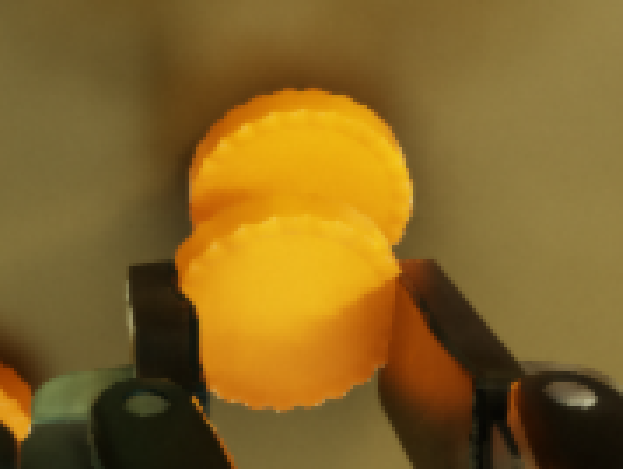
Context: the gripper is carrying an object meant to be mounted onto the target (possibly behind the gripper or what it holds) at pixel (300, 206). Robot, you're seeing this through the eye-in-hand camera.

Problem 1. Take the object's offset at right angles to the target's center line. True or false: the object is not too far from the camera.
False
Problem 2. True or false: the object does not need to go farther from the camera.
True
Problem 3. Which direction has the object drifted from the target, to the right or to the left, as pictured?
It has drifted to the left.
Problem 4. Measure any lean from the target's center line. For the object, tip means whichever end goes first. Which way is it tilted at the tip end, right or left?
left
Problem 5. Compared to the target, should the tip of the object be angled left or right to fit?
Right.
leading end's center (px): (280, 288)
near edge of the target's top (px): (287, 111)
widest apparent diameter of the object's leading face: 233 px
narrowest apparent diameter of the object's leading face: 186 px
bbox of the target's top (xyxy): [192, 110, 413, 293]
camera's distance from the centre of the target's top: 17.8 cm
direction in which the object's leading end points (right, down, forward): [-0.03, -0.45, 0.89]
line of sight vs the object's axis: 38°
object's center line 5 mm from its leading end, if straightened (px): (283, 312)
